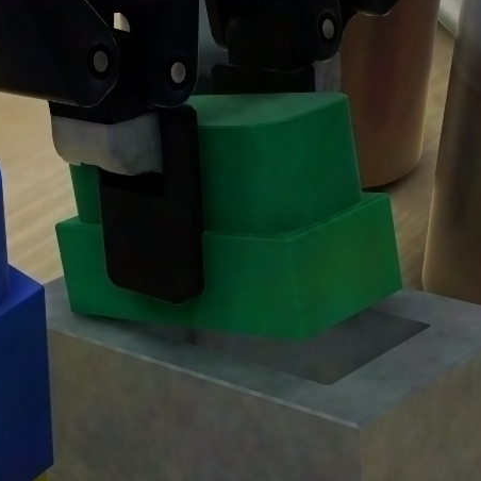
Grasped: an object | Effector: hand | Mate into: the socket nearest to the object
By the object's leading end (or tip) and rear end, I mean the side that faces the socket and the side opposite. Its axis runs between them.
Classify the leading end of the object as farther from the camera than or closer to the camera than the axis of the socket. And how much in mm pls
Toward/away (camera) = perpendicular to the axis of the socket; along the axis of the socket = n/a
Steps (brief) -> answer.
Leading end at [230, 300], socket at [250, 317]
Gap along the axis ≈ 4.7 mm
Pushed straight in, it lands at [232, 321]
Its miss has a component of 3.0 px closer to the camera
Scale that way ≈ 1.94 px/mm
Offset = 3.0 / 1.94 = 1.5 mm
Final answer: 1.5 mm closer
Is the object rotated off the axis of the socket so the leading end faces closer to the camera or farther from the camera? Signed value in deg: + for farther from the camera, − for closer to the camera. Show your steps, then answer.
Leading end at [230, 300]
30 mm back along its center line: [205, 154]
If it were straight, that would be at [220, 156]
The difference has a component of 4.3 px farther from the camera
At about 1.46 px/mm, that's 4.3 / 1.46 = 2.9 mm
Its rear end leans asin(2.9 / 30) = 6° that way, so its leading end points closer to the camera
Final answer: -6
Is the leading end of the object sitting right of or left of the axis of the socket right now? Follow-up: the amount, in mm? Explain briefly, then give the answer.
Leading end at [230, 300], socket at [250, 317]
Gap along the axis ≈ 4.7 mm
Pushed straight in, it lands at [232, 321]
Its miss has a component of 18.6 px left
Scale that way ≈ 4.98 px/mm
Offset = 18.6 / 4.98 = 3.7 mm
Final answer: 3.7 mm left
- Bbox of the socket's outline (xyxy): [80, 262, 432, 386]
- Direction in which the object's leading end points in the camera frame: [0.17, 0.97, 0.19]
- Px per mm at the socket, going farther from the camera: 1.9
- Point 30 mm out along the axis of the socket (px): [240, 175]
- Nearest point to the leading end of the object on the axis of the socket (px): [248, 295]
